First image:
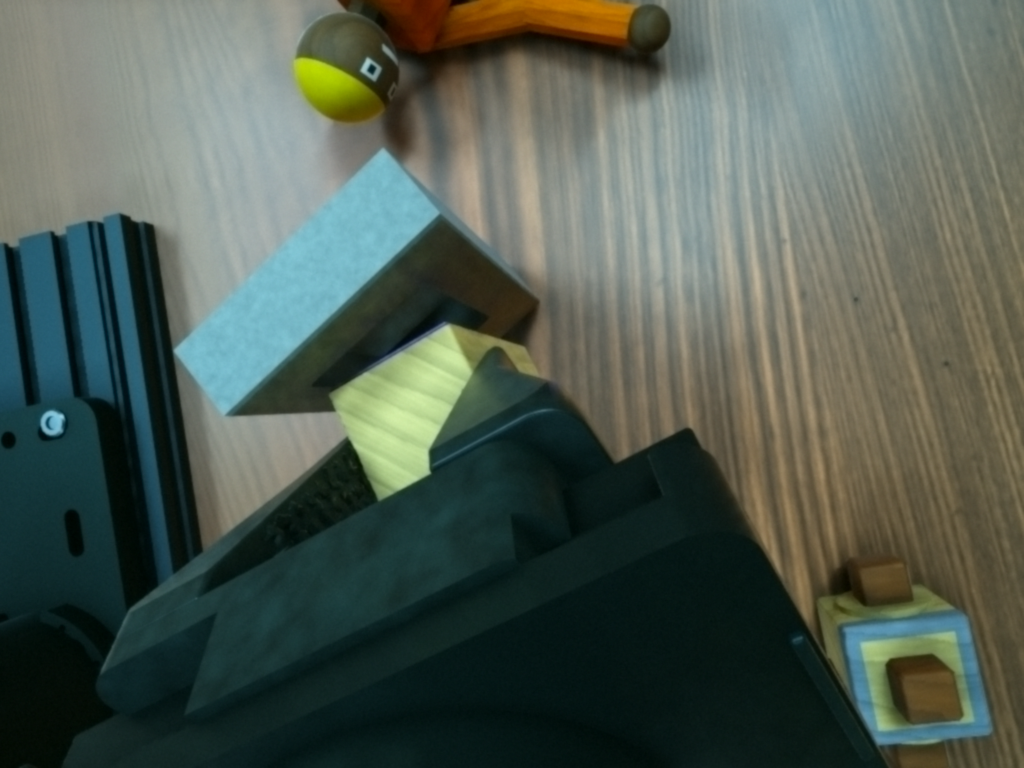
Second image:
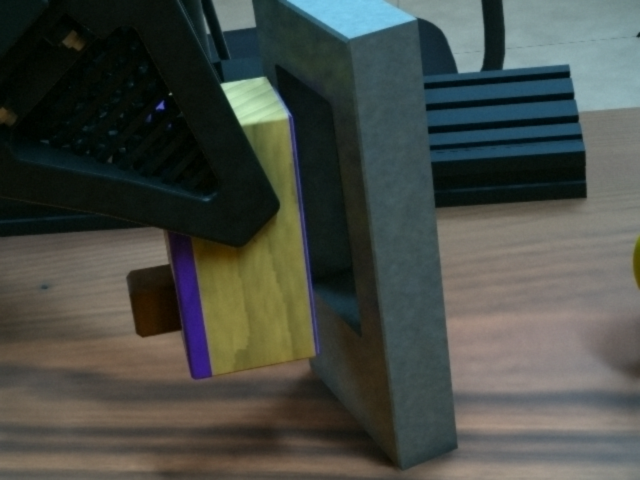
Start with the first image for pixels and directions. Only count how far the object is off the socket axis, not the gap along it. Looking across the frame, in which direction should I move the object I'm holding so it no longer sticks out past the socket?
To the left.

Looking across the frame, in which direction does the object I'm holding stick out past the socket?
To the right.

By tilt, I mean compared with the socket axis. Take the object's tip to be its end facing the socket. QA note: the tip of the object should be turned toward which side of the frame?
Left
